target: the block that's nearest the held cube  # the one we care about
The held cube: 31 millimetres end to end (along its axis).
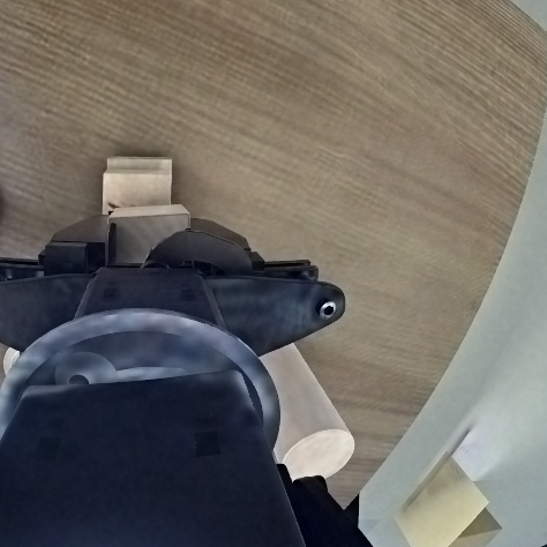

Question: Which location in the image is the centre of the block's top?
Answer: (135, 242)
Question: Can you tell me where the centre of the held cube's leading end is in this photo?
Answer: (148, 240)
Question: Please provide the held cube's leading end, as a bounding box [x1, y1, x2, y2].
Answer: [113, 204, 182, 275]
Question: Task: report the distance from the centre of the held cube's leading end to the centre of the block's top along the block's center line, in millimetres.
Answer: 4
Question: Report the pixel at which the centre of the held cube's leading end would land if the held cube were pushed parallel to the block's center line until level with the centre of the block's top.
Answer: (148, 238)
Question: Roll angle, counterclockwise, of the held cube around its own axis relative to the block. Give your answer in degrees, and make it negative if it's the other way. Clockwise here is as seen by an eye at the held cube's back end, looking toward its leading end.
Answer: 3
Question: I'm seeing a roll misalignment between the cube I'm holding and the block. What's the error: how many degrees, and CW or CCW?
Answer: 3° CCW
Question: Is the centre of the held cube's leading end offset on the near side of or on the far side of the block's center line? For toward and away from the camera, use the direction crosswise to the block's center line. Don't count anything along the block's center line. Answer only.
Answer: near side
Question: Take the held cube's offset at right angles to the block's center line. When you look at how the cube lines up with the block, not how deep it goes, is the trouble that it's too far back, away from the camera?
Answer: No
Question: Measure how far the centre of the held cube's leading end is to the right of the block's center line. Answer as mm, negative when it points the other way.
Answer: 5
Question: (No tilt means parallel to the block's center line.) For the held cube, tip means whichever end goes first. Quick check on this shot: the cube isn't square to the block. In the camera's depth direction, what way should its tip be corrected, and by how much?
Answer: Toward the camera, 5°
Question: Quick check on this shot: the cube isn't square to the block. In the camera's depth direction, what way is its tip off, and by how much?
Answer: Away from the camera, 5°
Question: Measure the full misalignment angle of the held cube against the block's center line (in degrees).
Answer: 5
